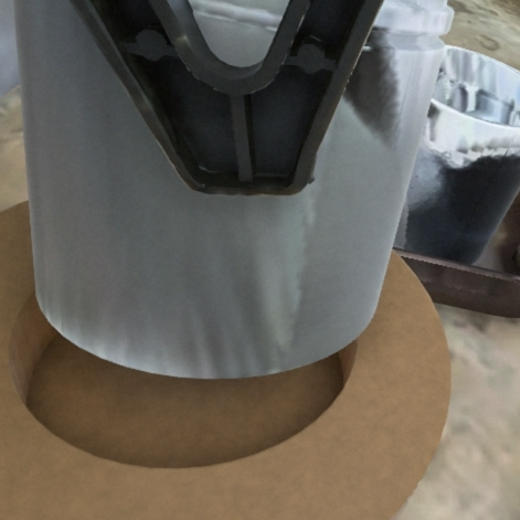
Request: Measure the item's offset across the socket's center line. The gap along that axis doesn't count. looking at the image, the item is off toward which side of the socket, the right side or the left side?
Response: the right side
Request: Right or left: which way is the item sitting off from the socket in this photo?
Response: right
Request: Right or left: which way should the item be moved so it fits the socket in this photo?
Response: left
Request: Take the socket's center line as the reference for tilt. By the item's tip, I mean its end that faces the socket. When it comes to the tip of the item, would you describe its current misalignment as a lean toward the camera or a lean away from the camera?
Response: Toward
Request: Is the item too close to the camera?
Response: No.
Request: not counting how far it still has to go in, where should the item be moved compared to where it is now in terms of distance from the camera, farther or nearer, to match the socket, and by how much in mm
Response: nearer, 4.8 mm
